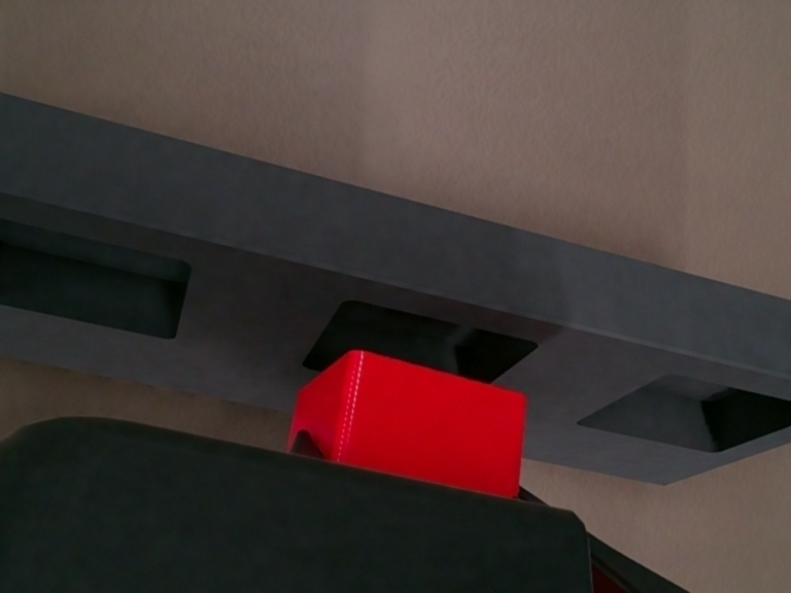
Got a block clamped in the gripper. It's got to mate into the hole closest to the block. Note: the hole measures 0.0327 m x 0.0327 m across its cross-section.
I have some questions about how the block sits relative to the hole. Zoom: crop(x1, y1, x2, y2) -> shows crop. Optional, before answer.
crop(180, 213, 560, 593)
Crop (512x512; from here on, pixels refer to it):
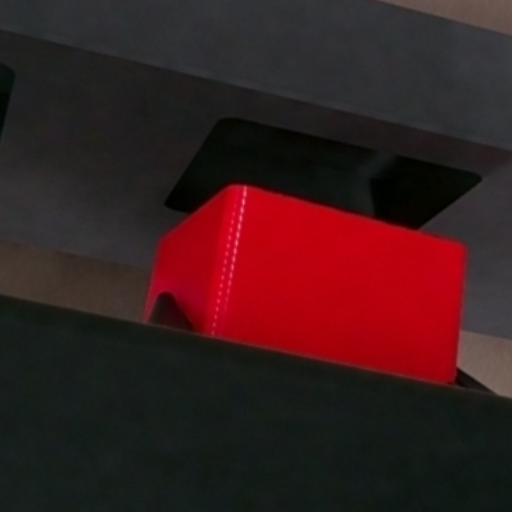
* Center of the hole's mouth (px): (313, 192)
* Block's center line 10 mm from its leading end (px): (293, 321)
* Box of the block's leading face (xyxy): [156, 180, 473, 292]
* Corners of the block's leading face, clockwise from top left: (156, 241), (232, 180), (473, 245), (362, 292)
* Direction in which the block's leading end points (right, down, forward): [0.14, -0.91, 0.39]
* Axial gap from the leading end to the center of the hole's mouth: 6.8 mm
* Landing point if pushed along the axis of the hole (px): (310, 192)

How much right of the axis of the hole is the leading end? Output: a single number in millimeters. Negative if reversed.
-0.4

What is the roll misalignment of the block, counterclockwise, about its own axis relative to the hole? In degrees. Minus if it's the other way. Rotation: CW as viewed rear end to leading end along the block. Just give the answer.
-5

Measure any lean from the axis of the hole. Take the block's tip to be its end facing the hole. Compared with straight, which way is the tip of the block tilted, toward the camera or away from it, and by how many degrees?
Toward the camera, 3°

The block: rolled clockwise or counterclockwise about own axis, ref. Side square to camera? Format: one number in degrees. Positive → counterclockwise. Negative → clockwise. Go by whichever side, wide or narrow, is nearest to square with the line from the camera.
-21
